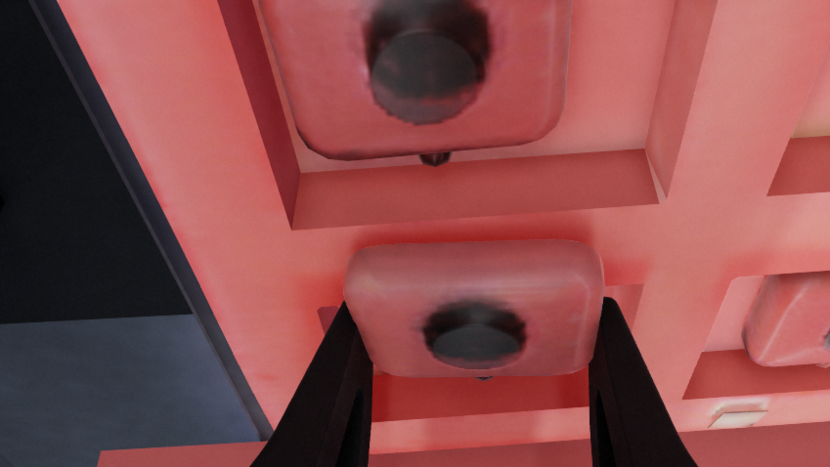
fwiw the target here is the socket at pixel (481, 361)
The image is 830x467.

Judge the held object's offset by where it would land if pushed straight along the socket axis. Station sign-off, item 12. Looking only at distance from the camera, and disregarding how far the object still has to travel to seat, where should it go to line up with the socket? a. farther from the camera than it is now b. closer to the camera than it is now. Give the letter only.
a

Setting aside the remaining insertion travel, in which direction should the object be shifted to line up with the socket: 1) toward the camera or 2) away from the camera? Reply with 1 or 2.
2

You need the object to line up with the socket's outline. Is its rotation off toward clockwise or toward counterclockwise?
It's off toward counterclockwise.

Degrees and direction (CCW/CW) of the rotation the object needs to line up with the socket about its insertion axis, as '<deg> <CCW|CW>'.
4 CW

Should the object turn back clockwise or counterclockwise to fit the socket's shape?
clockwise

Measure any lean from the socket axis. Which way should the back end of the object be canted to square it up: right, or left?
It should be canted right.

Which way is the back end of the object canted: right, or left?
It's canted left.

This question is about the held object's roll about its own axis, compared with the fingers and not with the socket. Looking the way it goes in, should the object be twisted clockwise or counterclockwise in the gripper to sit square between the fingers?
It should be twisted clockwise in the gripper.

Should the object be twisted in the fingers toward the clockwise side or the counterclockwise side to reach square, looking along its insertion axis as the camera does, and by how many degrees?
the clockwise side, 3 degrees

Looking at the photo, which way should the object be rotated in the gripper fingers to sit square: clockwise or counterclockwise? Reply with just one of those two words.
clockwise

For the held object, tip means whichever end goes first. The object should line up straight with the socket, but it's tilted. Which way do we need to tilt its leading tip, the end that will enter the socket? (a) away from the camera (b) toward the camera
a

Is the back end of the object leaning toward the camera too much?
No

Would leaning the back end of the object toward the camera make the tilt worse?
No
